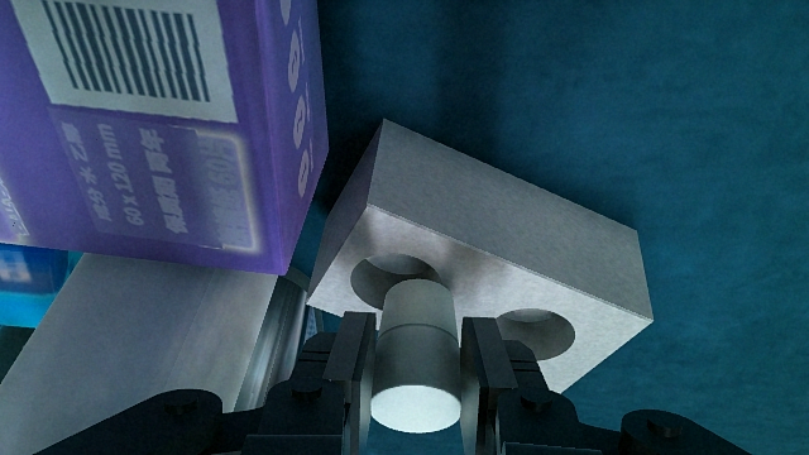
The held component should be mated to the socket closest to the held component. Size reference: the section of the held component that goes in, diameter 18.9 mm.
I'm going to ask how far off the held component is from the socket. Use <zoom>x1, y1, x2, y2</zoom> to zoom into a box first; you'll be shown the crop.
<zoom>340, 180, 600, 440</zoom>
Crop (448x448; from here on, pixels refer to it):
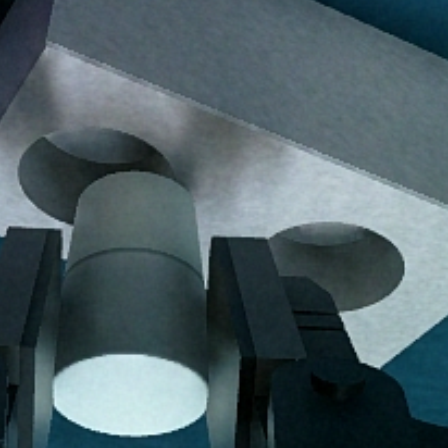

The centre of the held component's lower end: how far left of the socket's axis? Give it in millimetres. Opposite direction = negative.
-6.0

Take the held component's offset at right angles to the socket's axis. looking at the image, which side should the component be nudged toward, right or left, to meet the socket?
left

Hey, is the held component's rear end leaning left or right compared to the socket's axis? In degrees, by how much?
Right, 3.3 degrees

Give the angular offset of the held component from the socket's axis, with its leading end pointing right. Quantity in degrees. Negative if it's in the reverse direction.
-3.3

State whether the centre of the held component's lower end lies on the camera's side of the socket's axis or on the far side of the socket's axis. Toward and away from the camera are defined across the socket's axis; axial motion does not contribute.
Far side

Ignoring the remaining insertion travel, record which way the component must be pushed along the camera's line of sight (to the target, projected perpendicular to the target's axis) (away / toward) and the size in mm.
Toward, 1.4 mm
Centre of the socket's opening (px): [96, 181]
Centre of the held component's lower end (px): [136, 207]
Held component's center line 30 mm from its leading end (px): [129, 398]
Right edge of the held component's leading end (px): [195, 212]
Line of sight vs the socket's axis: 50.1 degrees
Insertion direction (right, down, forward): [0.10, -0.71, 0.70]
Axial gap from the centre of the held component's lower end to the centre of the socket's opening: 2.8 mm
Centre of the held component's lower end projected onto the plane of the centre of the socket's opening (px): [138, 192]
